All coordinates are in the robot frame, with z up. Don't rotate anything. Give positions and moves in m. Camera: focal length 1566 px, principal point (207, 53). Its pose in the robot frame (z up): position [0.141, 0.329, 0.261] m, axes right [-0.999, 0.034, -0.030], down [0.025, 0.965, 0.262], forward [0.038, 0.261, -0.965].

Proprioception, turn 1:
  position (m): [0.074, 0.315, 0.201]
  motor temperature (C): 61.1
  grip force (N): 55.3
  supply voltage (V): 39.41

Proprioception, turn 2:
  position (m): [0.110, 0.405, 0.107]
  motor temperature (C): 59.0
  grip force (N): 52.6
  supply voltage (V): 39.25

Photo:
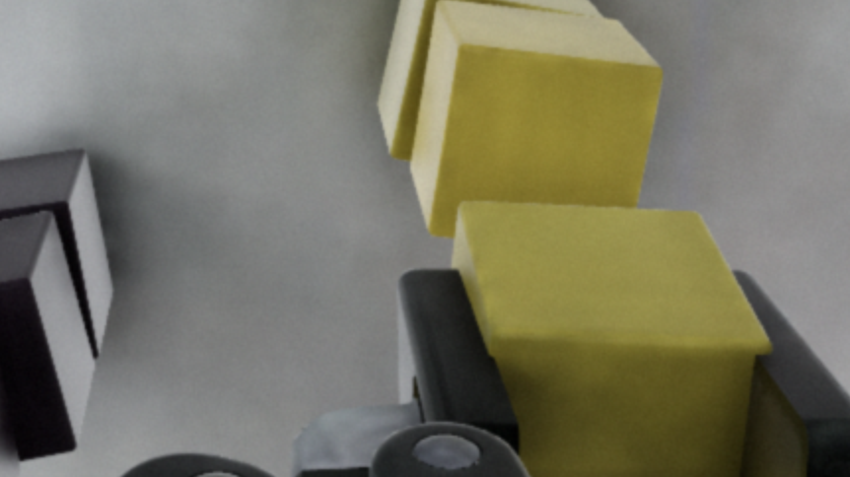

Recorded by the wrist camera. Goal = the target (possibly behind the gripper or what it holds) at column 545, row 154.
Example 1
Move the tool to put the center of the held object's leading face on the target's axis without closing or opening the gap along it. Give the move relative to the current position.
[-0.003, -0.008, 0.000]
